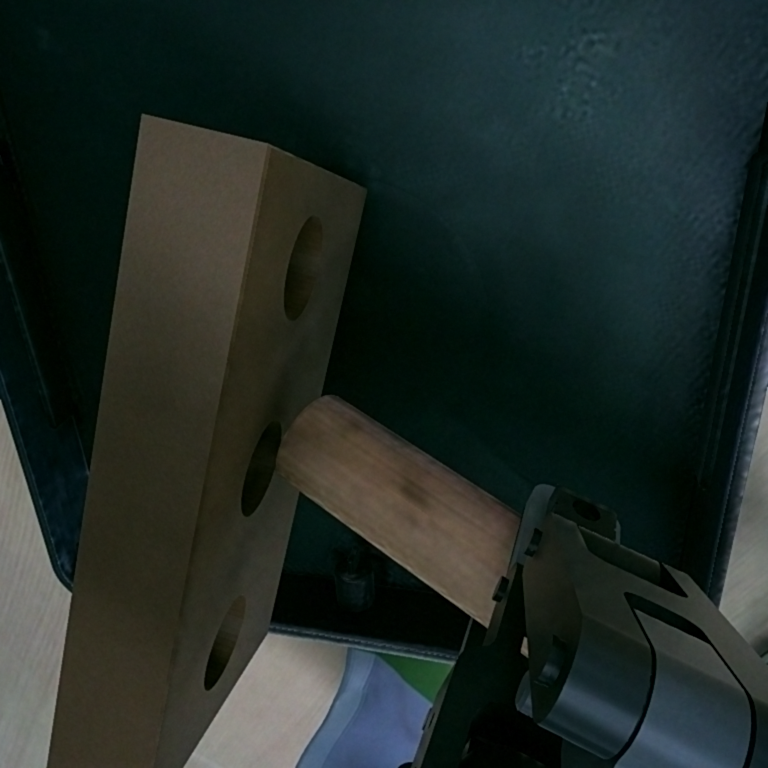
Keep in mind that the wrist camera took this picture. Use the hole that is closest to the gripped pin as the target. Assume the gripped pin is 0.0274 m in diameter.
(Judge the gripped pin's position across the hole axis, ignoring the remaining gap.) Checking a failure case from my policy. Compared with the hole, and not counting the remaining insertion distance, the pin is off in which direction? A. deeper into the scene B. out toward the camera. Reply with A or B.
B
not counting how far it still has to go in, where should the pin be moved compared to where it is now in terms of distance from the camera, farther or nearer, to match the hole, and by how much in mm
farther, 8 mm
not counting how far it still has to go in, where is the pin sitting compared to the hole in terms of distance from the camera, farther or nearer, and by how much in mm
nearer, 8 mm
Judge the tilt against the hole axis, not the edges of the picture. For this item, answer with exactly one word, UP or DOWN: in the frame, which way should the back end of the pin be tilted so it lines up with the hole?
UP
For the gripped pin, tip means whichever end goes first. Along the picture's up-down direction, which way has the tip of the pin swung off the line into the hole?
Upward
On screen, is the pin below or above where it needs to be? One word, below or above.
above
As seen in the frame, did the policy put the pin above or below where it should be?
Above
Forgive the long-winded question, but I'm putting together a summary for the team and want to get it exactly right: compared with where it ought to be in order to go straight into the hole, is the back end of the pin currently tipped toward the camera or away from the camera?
Toward
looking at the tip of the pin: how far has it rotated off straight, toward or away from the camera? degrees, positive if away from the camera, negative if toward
+13°
